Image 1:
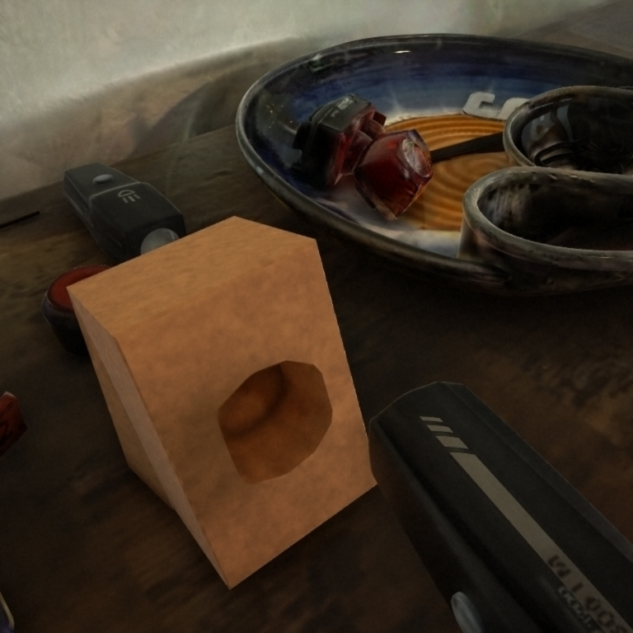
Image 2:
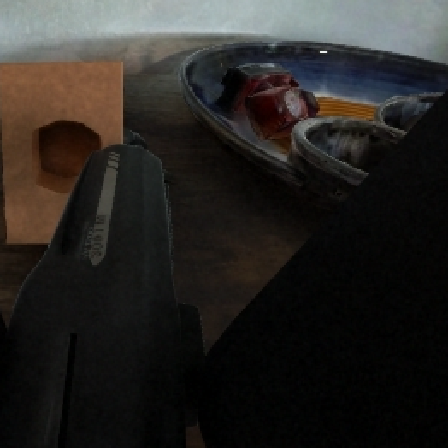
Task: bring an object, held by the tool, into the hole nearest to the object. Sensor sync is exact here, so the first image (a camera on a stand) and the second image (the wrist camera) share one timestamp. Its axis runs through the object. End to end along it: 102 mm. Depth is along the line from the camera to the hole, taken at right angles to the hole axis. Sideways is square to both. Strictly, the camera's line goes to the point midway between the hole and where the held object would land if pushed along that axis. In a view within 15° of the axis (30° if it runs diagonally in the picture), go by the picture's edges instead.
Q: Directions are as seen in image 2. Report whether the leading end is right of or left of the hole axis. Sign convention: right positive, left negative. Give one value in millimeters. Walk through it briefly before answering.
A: Leading end at (122, 176), hole at (65, 157)
Gap along the axis ≈ 24.6 mm
Pushed straight in, it lands at (117, 160)
Its miss has a component of 51.8 px right
Scale that way ≈ 2.42 px/mm
Offset = 51.8 / 2.42 = 21.4 mm
So: +21.4
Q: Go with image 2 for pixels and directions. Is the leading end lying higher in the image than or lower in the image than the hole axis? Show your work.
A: Leading end at (122, 176), hole at (65, 157)
Gap along the axis ≈ 24.6 mm
Pushed straight in, it lands at (117, 160)
Its miss has a component of 3.4 px down in the image
Scale that way ≈ 2.37 px/mm
Offset = 3.4 / 2.37 = 1.4 mm
So: lower
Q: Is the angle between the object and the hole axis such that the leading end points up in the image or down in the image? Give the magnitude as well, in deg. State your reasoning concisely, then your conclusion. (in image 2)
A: Leading end at (122, 176)
50 mm back along its center line: (109, 286)
If it were straight, that would be at (144, 232)
The difference has a component of 60.5 px down in the image
At about 3.98 px/mm, that's 60.5 / 3.98 = 15.2 mm
Its back end leans asin(15.2 / 50) = 18° that way, so its leading end points up in the image
So: up, 18°
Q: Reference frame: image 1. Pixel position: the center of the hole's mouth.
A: (276, 422)
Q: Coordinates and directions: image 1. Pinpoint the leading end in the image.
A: (409, 424)
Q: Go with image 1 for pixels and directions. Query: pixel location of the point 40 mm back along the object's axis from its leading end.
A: (534, 577)
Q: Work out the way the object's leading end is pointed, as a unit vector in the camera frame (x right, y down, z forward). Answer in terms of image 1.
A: [-0.46, -0.57, 0.68]
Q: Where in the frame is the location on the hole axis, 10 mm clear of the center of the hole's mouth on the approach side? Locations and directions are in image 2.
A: (64, 162)
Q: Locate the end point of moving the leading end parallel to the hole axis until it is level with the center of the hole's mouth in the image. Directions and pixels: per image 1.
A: (346, 386)
